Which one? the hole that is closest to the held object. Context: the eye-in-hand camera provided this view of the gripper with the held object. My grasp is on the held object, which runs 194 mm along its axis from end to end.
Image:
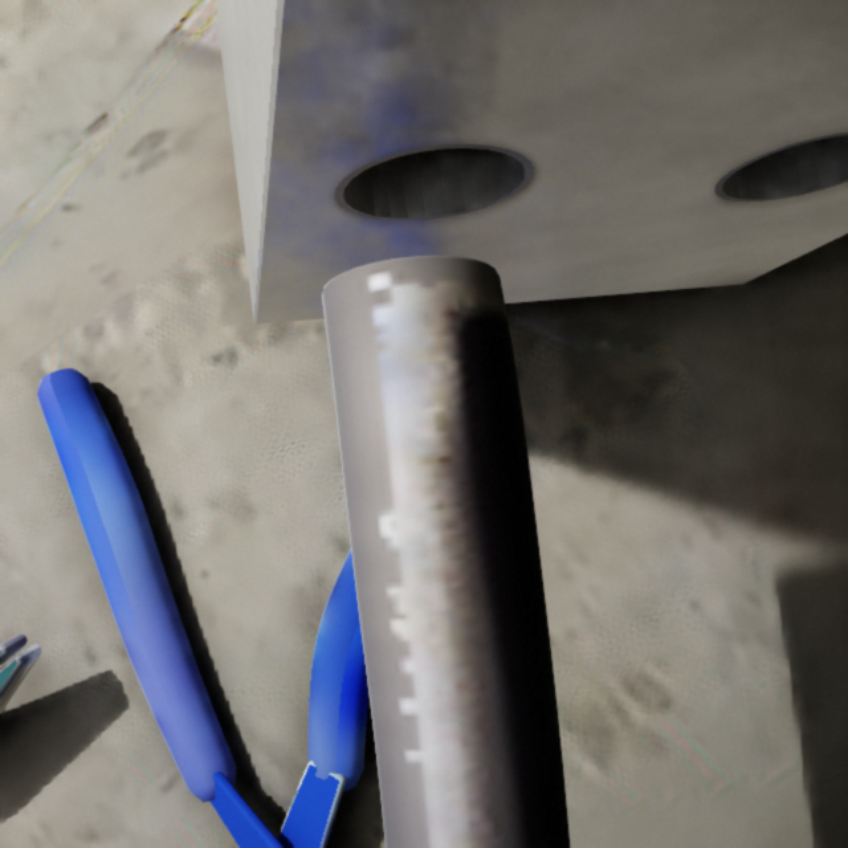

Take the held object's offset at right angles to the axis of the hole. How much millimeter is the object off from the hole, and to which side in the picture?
3.9 mm to the left
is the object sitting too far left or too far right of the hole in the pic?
too far left
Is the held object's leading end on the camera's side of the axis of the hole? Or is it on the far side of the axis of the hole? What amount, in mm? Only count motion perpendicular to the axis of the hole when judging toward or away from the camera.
Camera's side, 1.7 mm
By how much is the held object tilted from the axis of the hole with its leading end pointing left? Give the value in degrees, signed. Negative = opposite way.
-1
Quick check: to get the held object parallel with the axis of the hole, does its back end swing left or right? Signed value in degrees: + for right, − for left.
+1
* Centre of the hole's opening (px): (434, 187)
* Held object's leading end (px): (410, 279)
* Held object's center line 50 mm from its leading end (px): (473, 775)
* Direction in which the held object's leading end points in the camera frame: [-0.13, -0.99, 0.08]
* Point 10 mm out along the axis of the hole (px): (447, 278)
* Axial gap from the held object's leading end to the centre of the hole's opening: 10.0 mm
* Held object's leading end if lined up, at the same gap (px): (447, 278)
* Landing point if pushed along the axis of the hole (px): (397, 186)
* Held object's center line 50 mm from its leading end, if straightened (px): (479, 777)
